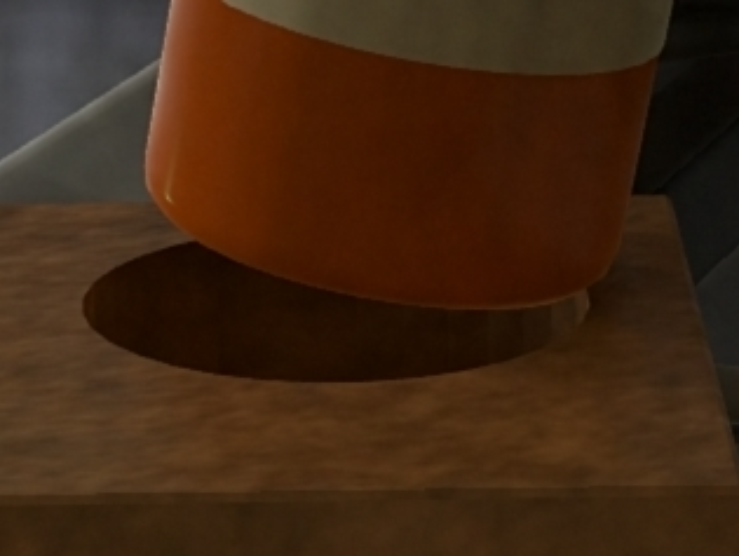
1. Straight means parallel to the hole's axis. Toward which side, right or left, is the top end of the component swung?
right
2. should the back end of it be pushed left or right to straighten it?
left
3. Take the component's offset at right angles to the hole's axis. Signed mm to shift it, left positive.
4 mm
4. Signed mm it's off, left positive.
-4 mm
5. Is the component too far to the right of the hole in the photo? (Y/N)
Y
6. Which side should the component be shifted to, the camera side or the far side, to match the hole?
The camera side, 8 mm.
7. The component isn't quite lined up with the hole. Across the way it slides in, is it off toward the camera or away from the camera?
away
